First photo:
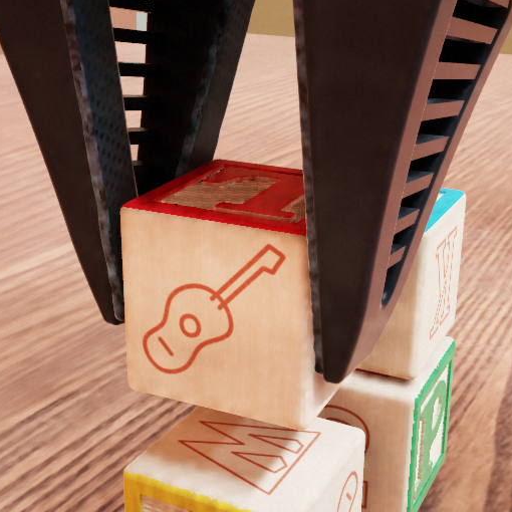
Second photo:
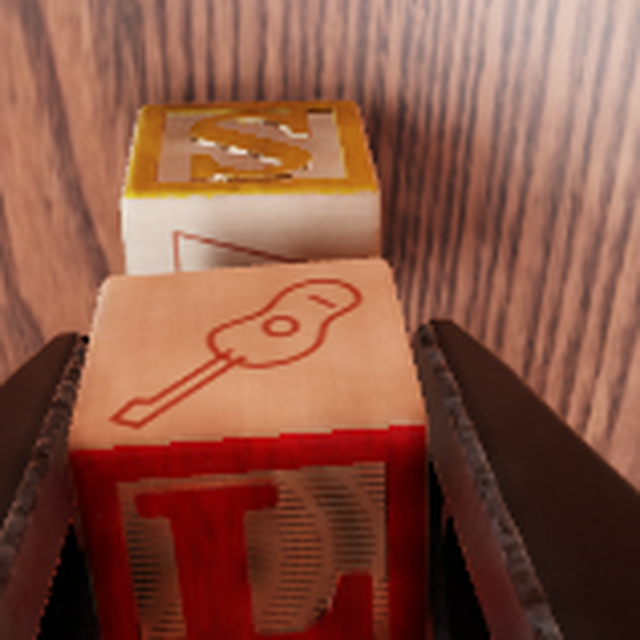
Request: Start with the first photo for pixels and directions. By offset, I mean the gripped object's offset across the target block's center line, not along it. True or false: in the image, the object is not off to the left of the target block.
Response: True
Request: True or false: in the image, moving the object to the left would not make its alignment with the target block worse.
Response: True
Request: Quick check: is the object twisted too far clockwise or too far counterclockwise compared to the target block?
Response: counterclockwise
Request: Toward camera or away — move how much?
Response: 1.3 mm toward the camera.
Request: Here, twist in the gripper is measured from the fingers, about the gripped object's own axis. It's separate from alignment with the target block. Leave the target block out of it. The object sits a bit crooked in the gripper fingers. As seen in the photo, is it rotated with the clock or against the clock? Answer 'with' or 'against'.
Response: against
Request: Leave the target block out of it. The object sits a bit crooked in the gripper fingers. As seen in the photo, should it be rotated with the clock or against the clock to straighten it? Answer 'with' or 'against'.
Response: with
